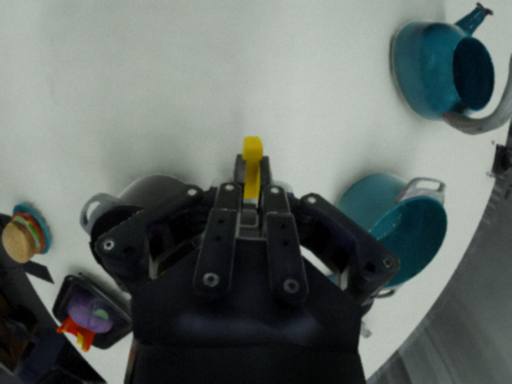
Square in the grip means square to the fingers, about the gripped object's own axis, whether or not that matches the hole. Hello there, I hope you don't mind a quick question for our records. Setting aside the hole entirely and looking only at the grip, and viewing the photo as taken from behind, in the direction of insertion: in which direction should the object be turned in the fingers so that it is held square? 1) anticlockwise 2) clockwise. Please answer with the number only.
2

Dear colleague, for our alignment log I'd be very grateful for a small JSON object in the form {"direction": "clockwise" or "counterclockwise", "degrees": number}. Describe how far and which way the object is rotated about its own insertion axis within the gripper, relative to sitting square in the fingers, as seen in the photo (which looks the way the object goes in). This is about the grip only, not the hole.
{"direction": "counterclockwise", "degrees": 8}

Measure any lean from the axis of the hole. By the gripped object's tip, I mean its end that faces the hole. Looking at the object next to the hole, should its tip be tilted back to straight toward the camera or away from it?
Its tip should be tilted back toward the camera.

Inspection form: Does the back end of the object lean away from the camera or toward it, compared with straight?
The back end leans 2° toward the camera.

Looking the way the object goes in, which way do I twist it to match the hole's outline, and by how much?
Clockwise, 8°

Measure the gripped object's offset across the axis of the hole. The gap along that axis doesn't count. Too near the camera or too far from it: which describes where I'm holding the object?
Too far from it.

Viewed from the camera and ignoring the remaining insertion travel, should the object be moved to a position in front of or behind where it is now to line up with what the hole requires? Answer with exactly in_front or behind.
in_front

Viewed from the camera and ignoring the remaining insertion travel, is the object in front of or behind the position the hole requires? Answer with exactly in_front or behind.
behind
